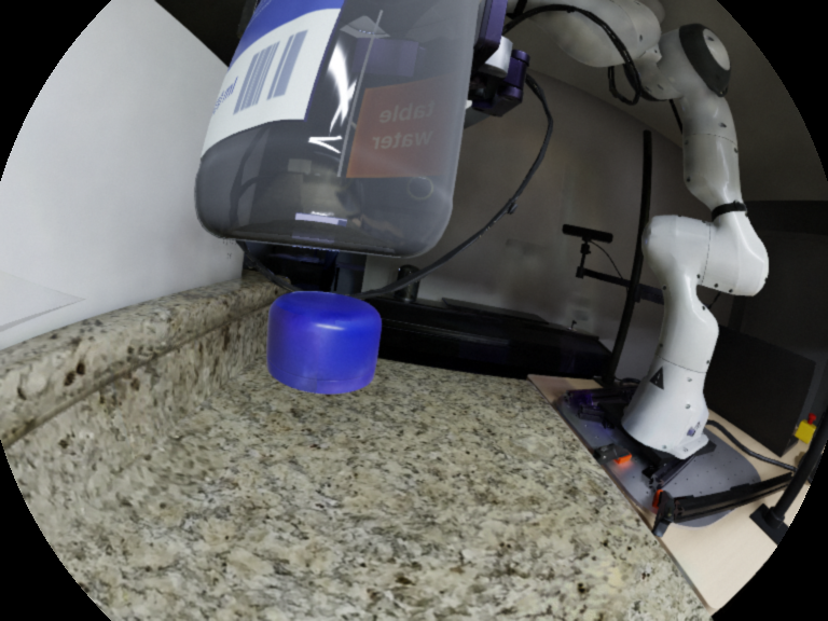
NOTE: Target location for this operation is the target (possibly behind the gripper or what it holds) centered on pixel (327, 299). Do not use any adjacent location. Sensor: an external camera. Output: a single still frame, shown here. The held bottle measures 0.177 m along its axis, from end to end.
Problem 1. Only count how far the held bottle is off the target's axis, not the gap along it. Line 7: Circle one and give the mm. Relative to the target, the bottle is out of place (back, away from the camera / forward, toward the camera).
Back, away from the camera, 2.3 mm

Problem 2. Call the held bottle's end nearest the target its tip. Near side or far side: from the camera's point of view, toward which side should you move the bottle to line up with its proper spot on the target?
Near side

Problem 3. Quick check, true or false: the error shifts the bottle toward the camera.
False

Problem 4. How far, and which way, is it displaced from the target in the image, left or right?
5.7 mm left

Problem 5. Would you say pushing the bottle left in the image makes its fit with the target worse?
Yes

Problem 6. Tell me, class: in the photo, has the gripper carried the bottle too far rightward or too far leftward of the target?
It has carried it too far leftward.
